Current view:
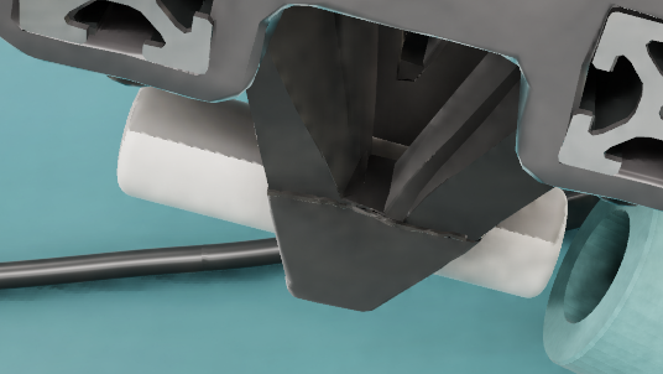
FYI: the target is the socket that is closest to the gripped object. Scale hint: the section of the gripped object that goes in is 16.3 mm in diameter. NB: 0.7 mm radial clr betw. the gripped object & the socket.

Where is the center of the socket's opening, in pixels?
[595, 266]

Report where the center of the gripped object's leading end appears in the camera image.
[553, 245]

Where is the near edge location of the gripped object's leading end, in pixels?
[562, 251]

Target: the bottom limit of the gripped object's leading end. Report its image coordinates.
[537, 300]

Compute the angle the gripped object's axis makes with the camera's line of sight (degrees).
80°

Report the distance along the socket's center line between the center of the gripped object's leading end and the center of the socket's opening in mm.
6.9 mm

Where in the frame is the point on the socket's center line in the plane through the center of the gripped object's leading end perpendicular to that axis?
[554, 245]

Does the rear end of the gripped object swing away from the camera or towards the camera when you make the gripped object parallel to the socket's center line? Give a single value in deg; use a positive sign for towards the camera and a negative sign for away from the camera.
+7

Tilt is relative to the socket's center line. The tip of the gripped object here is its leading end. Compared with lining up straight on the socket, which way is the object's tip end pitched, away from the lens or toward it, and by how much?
Toward the lens, 7°

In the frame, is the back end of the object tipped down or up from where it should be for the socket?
down

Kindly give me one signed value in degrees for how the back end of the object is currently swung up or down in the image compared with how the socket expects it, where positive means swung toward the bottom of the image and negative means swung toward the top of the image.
+11°
